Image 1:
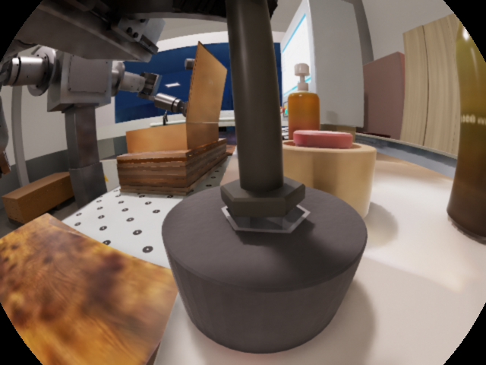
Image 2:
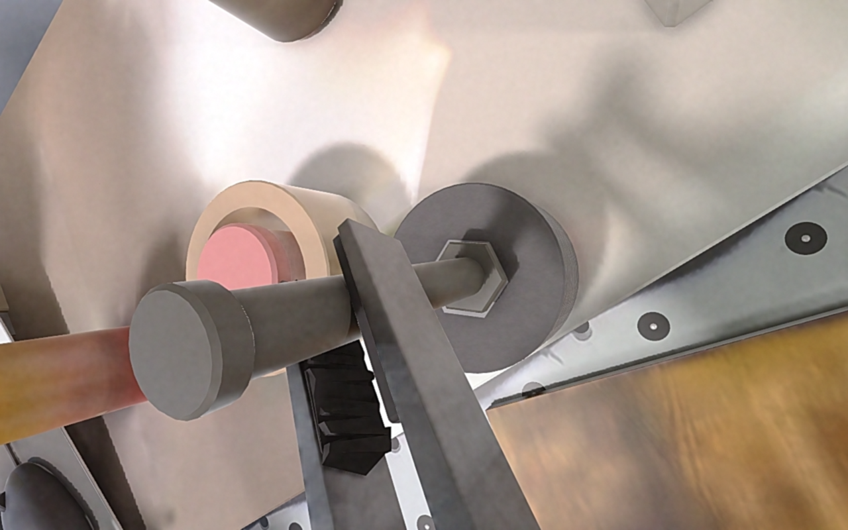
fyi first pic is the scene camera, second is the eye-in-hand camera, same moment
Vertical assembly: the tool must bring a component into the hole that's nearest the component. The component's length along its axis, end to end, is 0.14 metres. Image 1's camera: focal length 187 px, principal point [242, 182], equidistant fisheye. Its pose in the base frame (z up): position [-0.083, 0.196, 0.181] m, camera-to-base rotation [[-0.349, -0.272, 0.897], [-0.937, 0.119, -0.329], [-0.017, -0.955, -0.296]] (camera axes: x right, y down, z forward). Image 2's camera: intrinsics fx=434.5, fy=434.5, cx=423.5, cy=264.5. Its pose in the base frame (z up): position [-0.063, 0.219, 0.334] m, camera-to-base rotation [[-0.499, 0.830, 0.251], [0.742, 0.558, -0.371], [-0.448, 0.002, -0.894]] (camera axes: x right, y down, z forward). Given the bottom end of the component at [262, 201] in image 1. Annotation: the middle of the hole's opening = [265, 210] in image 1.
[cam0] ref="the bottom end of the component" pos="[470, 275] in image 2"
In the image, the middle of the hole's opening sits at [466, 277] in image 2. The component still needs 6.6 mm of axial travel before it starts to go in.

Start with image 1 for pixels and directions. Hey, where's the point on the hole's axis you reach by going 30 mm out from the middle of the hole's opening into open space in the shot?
[266, 140]
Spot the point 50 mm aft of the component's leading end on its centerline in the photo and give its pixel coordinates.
[254, 71]
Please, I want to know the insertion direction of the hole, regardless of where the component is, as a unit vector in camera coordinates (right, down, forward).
[0.02, 0.96, 0.30]
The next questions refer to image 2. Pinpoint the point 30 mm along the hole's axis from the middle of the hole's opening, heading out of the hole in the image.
[439, 280]
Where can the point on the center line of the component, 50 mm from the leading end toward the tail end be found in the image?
[422, 286]
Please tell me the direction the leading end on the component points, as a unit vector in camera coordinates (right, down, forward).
[0.43, -0.05, 0.90]
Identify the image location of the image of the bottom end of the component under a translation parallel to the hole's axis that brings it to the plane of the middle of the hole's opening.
[475, 275]
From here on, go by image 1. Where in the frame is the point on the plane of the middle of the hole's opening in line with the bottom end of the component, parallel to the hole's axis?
[262, 215]
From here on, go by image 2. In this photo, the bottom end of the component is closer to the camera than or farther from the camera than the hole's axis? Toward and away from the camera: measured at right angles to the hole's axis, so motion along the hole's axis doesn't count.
closer
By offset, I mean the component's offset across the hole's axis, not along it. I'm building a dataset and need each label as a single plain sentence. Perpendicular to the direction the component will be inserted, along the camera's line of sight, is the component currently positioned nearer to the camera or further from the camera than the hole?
It is positioned nearer to the camera.
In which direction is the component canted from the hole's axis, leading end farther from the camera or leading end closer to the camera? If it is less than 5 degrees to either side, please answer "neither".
neither
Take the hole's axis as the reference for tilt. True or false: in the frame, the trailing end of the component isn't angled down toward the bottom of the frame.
False
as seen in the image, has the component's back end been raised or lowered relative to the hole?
it's been lowered.
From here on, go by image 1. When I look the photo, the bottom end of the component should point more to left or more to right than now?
left
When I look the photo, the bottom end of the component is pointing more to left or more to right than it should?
right
